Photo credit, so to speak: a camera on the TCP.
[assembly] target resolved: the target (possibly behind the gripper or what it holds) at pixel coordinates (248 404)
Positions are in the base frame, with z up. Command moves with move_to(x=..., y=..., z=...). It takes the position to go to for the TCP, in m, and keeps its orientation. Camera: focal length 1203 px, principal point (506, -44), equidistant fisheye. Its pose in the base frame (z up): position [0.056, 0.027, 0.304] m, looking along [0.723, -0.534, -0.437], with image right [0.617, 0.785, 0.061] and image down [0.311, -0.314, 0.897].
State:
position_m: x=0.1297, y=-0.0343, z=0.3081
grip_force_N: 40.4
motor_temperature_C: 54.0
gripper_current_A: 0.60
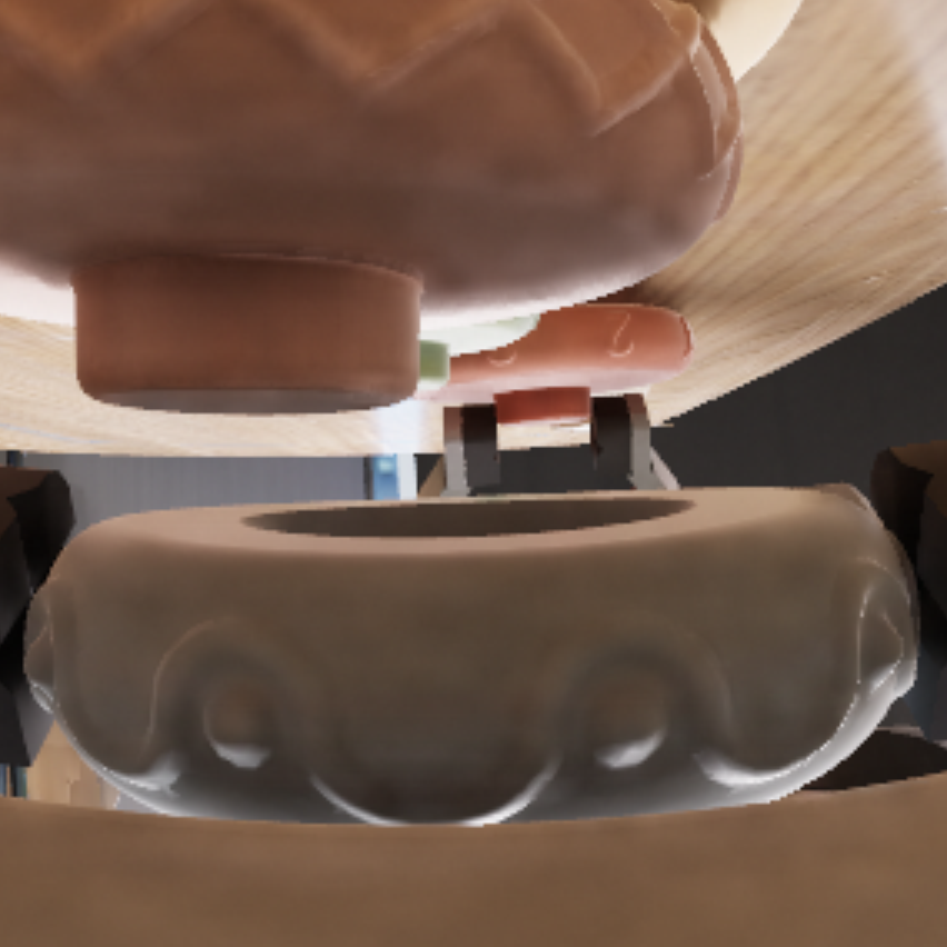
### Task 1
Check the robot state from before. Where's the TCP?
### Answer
x=0.1297, y=-0.0343, z=0.3081
